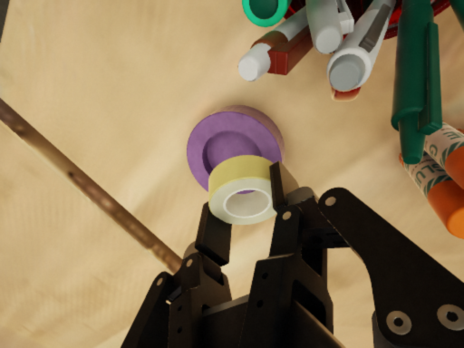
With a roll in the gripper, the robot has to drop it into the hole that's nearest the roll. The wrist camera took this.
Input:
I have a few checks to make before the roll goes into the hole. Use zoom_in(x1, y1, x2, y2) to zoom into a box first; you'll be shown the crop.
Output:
zoom_in(190, 40, 370, 220)
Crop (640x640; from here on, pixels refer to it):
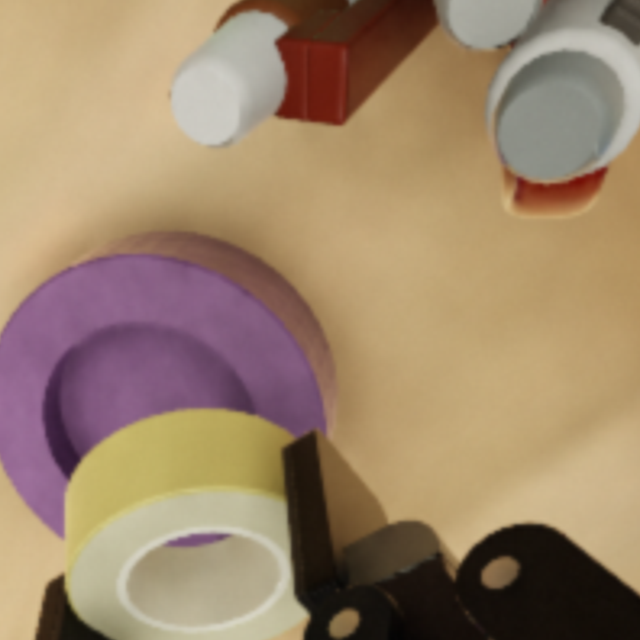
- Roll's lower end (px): (191, 501)
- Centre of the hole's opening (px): (147, 430)
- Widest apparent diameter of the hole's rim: 225 px
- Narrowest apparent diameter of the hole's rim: 196 px
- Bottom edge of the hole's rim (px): (147, 527)
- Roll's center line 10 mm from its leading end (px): (198, 544)
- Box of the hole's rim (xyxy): [42, 322, 258, 528]
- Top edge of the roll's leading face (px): (200, 406)
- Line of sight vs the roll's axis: 48.1°
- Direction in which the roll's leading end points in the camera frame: [-0.07, -0.72, 0.69]
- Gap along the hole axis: 42 mm
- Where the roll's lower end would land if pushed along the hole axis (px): (238, 412)
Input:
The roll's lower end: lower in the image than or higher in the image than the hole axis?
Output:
Higher
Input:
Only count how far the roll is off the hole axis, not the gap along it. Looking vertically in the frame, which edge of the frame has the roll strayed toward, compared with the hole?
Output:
The top edge
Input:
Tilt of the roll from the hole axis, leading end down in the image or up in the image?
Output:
Up
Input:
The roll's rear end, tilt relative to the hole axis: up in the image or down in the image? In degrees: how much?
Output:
18.8° down
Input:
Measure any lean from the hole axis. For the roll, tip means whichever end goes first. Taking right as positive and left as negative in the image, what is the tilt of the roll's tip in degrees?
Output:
-19.7°
